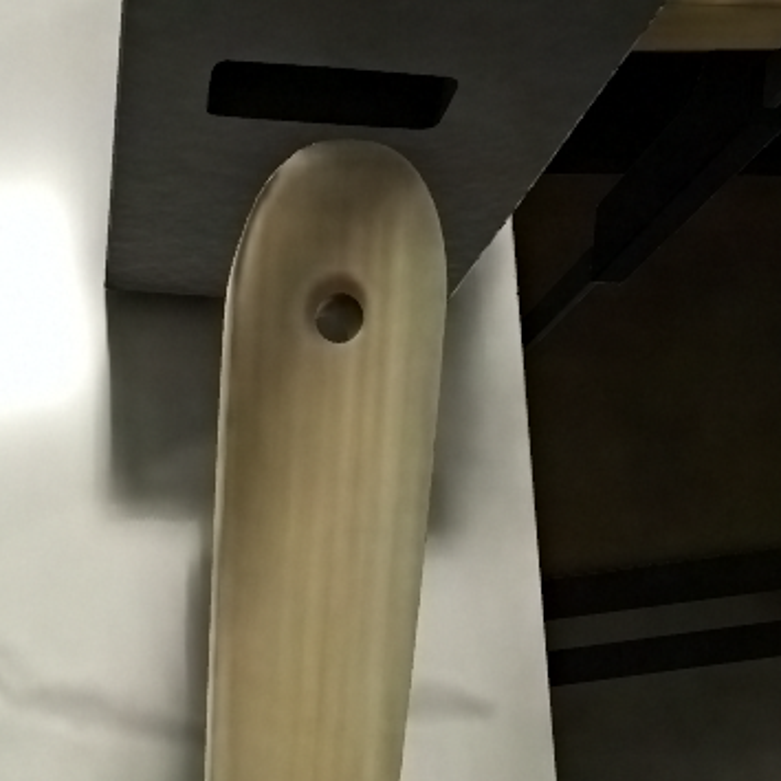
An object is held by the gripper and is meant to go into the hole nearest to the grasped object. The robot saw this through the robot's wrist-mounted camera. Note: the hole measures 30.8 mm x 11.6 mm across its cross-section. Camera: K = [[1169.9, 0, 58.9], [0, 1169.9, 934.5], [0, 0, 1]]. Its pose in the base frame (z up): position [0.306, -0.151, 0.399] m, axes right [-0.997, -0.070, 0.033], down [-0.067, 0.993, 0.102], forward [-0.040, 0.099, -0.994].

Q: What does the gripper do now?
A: Tilt the object's rear end 3.9 degrees toward the camera, pivoting on its leading end. Move the object 3 mm left and 2 mm away from the camera. Then push it straight in.

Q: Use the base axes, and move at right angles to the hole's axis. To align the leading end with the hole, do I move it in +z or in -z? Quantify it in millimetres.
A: -z, 3 mm

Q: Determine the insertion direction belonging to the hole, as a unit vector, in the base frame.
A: [0.00, -1.00, 0.00]

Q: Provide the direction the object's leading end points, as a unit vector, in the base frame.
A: [0.02, -1.00, 0.07]
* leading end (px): x=346, y=150
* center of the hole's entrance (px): x=328, y=96
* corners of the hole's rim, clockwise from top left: x=214, y=59, x=464, y=76, x=435, y=131, x=203, y=115
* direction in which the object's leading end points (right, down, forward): [0.05, -0.98, -0.17]
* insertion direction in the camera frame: [0.07, -0.99, -0.10]
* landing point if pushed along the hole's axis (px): x=352, y=85
